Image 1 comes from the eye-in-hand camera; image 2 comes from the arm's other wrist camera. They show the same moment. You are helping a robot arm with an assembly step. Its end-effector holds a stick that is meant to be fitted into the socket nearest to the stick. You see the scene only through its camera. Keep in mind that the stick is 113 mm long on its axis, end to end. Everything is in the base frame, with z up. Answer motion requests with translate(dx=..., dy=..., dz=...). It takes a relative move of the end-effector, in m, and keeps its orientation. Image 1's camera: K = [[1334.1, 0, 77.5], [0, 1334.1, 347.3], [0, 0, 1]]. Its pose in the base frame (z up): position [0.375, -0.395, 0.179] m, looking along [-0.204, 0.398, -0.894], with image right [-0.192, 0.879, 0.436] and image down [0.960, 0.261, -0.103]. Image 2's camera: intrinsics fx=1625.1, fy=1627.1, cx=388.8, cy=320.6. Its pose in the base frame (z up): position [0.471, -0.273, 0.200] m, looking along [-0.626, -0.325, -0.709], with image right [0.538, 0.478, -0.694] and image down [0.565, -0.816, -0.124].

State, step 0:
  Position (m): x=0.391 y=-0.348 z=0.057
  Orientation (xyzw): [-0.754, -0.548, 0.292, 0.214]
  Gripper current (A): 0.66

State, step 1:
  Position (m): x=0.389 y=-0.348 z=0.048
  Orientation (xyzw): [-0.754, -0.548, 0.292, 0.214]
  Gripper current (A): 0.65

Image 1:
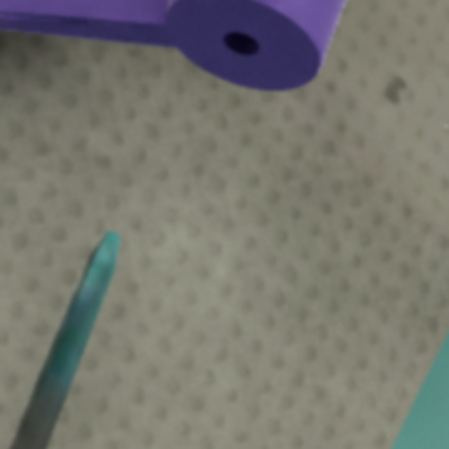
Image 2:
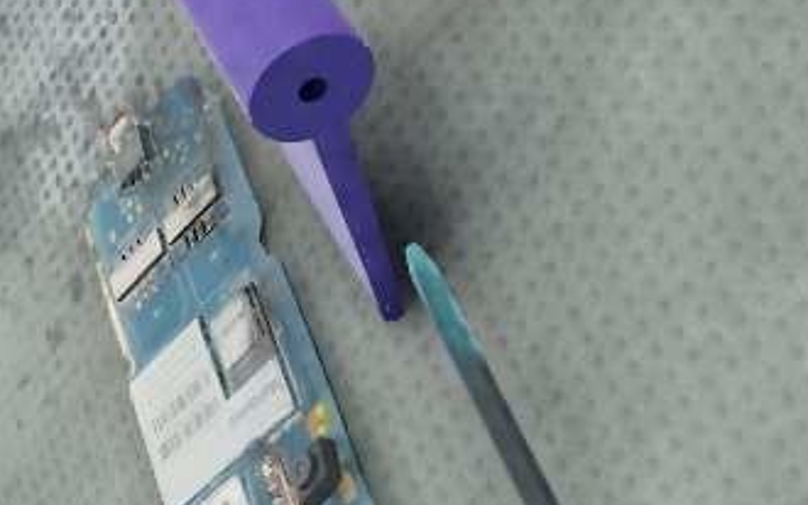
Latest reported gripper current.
0.65 A
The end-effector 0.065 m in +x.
translate(dx=0.065, dy=0.000, dz=0.000)
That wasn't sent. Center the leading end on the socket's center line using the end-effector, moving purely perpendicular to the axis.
translate(dx=0.001, dy=0.004, dz=0.006)
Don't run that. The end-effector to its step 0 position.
translate(dx=0.002, dy=0.000, dz=0.009)
